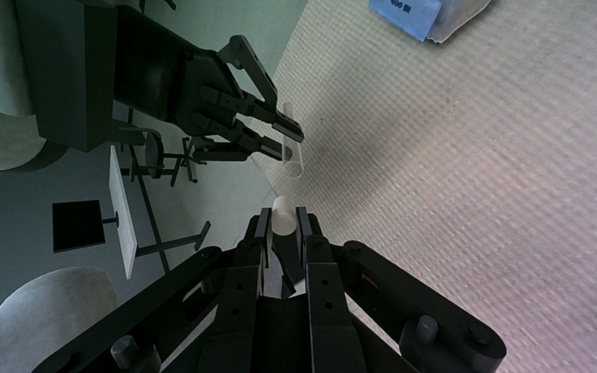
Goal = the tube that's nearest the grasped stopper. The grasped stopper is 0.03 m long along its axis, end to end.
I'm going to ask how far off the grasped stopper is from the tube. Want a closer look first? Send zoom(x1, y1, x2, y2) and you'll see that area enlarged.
zoom(240, 140, 360, 260)
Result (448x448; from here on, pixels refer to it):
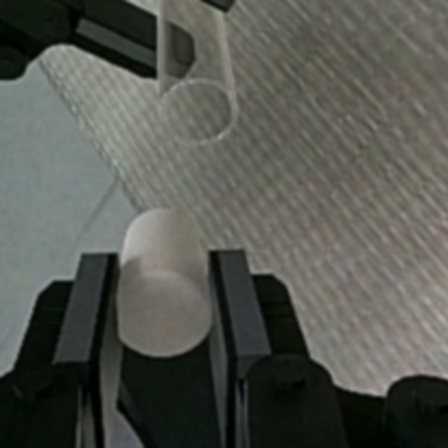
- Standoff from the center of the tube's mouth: 34.4 mm
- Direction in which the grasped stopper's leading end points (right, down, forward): [-0.07, -0.41, 0.91]
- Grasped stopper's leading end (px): (162, 238)
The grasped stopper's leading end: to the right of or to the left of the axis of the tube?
Left
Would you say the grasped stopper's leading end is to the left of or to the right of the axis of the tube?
Left
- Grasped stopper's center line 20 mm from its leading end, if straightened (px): (163, 306)
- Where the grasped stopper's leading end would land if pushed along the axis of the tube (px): (161, 147)
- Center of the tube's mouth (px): (198, 114)
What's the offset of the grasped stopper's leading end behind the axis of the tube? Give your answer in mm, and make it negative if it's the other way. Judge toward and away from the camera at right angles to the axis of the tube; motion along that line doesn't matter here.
10.0
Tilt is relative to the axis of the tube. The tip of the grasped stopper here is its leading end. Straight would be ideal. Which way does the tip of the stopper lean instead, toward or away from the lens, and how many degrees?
Away from the lens, 14°
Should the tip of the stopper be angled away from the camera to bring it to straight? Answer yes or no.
no
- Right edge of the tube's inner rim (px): (233, 112)
